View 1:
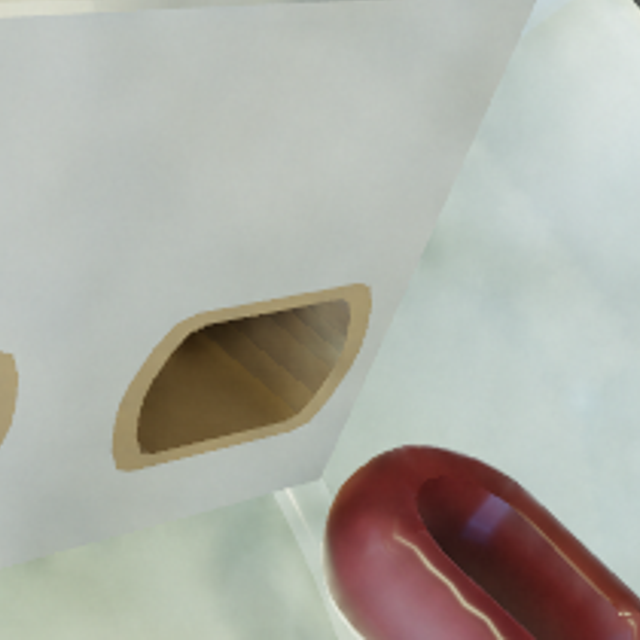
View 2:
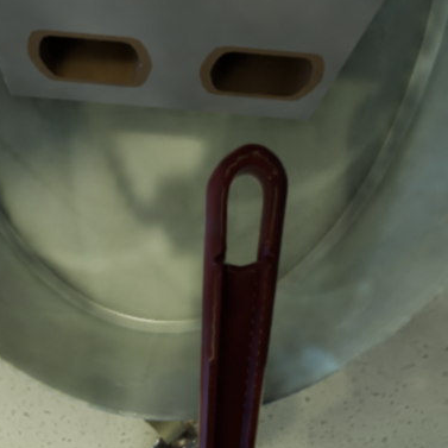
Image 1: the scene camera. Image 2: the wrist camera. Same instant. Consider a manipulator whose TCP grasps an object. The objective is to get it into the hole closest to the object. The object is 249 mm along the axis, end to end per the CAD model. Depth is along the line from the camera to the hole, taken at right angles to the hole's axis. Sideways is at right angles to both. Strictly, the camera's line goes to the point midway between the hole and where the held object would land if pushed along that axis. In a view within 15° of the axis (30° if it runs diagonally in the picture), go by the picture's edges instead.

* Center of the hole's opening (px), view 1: (246, 375)
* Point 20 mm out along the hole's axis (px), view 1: (434, 535)
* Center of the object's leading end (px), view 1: (356, 474)

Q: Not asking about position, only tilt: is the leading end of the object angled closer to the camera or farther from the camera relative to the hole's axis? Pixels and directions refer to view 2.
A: Closer
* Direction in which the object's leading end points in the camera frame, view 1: [-0.68, -0.60, 0.42]
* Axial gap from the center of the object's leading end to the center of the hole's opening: 12.4 mm
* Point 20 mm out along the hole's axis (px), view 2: (246, 183)
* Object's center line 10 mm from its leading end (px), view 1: (453, 570)
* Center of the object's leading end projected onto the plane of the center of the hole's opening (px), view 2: (258, 75)
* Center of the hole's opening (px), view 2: (260, 75)

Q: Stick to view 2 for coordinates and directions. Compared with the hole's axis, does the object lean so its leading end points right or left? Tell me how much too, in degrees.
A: Left, 4°
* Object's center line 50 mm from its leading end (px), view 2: (232, 367)
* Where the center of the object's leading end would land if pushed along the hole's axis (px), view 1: (243, 376)
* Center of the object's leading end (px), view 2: (249, 144)
